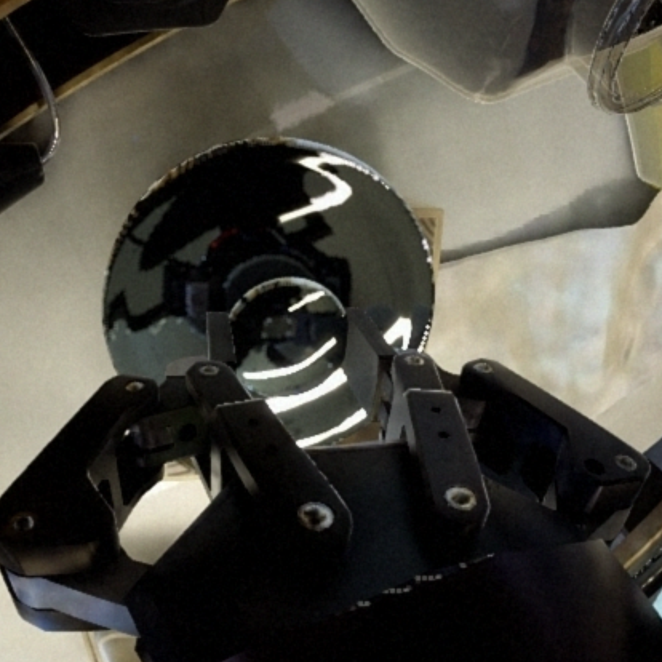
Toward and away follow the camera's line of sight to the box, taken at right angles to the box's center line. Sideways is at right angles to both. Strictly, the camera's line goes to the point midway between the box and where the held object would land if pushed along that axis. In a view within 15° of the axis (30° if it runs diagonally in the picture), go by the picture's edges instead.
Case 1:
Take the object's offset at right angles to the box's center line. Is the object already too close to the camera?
Yes
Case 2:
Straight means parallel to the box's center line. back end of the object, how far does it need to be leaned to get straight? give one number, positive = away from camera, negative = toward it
+2.0°
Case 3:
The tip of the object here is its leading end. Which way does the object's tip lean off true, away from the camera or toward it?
Away
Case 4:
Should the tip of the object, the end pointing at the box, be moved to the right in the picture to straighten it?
No
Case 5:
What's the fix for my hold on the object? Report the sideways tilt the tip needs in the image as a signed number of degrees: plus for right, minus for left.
-1.6°
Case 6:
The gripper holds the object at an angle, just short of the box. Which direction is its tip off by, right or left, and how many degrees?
Right, 1.6 degrees
